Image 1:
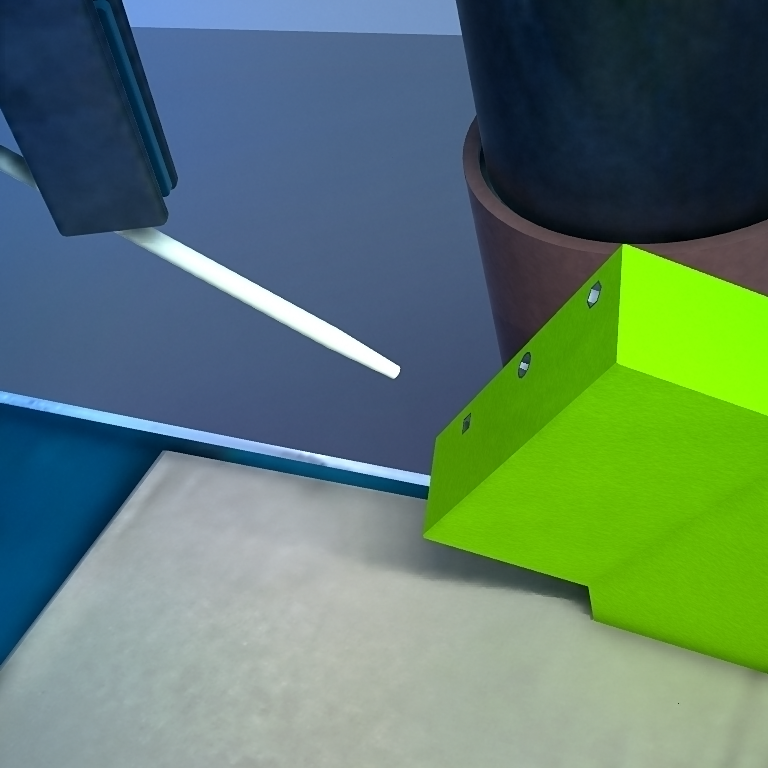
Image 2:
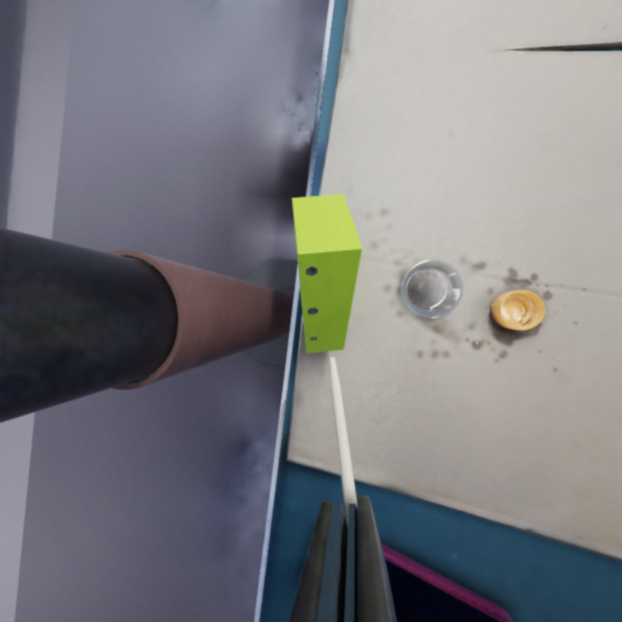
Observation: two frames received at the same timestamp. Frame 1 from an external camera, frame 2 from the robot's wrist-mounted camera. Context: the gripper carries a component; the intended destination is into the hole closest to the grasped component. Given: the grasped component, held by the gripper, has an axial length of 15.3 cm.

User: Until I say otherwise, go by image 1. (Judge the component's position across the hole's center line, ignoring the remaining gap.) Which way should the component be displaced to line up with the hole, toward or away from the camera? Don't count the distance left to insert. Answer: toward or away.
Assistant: toward
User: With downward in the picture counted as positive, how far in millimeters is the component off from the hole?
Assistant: +11 mm
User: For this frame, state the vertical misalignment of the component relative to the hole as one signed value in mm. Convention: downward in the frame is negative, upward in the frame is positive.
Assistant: -11 mm
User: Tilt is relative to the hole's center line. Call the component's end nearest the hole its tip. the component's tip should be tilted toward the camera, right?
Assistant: yes
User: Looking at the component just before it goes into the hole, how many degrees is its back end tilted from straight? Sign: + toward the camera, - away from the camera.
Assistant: +9°
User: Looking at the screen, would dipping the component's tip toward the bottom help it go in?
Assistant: No
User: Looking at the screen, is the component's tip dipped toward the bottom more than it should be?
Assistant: Yes
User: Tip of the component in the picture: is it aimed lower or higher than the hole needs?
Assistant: lower
